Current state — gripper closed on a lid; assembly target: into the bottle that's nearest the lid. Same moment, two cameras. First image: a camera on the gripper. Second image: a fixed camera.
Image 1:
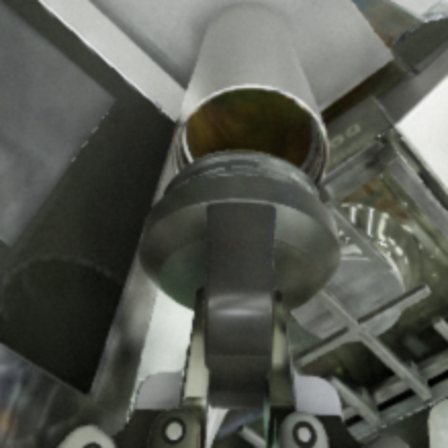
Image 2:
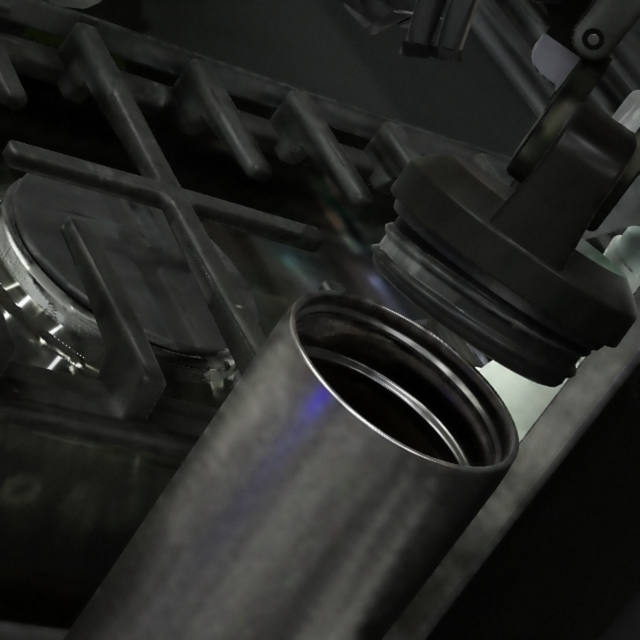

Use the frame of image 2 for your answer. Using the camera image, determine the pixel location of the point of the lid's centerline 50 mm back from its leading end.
(568,174)
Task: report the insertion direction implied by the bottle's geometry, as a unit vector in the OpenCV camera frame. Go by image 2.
[-0.51, 0.75, 0.41]
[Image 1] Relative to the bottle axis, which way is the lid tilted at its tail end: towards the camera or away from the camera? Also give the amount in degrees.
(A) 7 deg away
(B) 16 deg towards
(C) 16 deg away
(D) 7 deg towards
C
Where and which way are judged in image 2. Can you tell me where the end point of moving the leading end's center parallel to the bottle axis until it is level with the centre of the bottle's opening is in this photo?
(424,377)
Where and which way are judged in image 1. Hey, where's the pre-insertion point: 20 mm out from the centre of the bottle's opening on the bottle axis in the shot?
(251,183)
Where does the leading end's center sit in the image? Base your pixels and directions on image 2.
(462,324)
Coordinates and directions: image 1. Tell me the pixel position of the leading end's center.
(240,198)
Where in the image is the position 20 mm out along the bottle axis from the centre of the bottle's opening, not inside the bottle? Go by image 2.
(444,324)
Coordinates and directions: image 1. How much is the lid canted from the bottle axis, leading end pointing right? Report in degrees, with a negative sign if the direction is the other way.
+1
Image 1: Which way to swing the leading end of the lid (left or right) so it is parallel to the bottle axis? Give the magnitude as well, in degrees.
left, 1 deg
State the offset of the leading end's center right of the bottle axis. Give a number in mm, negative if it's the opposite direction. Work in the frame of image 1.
-5
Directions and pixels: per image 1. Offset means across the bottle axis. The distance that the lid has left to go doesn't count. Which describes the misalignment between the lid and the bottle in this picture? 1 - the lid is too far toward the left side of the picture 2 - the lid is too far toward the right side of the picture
1
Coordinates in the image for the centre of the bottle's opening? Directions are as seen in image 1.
(250,158)
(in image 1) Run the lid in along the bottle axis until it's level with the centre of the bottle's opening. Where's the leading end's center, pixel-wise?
(240,172)
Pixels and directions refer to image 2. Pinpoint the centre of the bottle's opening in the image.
(405,378)
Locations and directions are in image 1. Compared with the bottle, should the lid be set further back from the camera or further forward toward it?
Further forward
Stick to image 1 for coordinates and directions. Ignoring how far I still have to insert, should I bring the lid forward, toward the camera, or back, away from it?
I should bring it forward.
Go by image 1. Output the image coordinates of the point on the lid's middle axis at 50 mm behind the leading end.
(239,323)
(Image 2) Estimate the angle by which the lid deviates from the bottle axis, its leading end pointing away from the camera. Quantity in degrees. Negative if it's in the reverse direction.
-16
